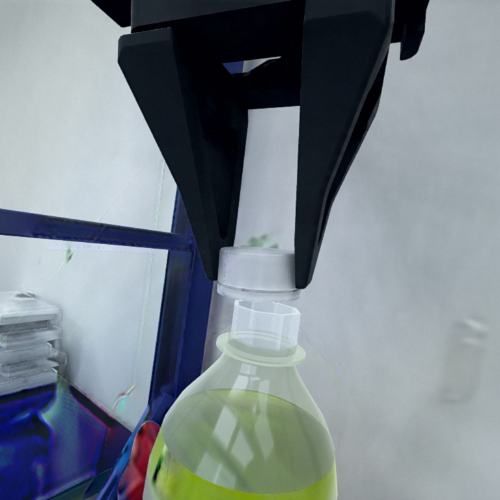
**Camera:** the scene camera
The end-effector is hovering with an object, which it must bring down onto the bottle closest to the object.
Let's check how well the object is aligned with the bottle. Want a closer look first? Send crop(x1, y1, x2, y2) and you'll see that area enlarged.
crop(200, 220, 340, 360)
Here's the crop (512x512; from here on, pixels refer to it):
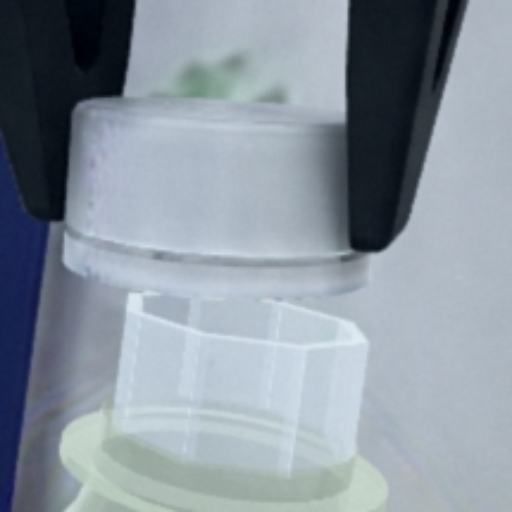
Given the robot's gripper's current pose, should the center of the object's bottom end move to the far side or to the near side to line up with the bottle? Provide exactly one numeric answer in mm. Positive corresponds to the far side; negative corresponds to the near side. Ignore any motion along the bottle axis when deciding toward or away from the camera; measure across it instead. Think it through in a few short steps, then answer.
Bottom at (216, 265), bottle at (243, 316)
Gap along the axis ≈ 4.0 mm
Pushed straight on, it lands at (211, 304)
Its miss has a component of 7.5 px to the far side
Scale that way ≈ 1.82 px/mm
Offset = 7.5 / 1.82 = 4.1 mm
So: -4.1
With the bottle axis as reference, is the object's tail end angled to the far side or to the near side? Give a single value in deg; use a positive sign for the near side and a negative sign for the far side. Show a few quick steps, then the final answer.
If it were straight, the object would be seen about 82° from end-on
It's seen about 79° from end-on
Its tail end leans 82 - 79 = 3° to the near side, so its bottom points to the far side
So: 3
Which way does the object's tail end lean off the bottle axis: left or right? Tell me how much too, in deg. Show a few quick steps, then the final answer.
Bottom at (216, 265)
10 mm back along its center line: (222, 166)
If it were straight, that would be at (229, 167)
The difference has a component of 7.4 px left
At about 9.94 px/mm, that's 7.4 / 9.94 = 0.7 mm
Its tail end leans asin(0.7 / 10) = 4° that way, so its bottom points right
So: 4° left
